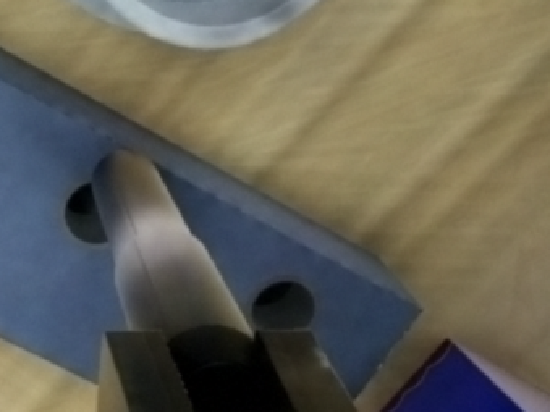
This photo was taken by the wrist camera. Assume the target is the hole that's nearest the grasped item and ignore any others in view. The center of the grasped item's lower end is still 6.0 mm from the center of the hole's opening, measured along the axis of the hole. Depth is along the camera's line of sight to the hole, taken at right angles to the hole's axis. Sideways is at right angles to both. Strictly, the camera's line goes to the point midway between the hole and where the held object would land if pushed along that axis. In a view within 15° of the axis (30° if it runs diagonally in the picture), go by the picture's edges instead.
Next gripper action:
Swing the grasped item's rear end 5° away from the camera, pivoting on its leading end. Move the grasped item 8.1 mm left and 7.2 mm away from the camera. Then push it straight in.
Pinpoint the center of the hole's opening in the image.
(98, 212)
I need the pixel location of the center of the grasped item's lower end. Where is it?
(124, 181)
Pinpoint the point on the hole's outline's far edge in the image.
(109, 241)
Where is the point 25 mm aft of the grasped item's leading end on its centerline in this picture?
(137, 211)
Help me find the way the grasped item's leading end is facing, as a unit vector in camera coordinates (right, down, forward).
[-0.02, -0.31, 0.95]
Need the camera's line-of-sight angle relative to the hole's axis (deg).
22
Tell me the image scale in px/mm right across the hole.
4.3
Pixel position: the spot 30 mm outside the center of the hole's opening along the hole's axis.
(116, 263)
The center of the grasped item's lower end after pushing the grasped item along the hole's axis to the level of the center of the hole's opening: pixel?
(120, 172)
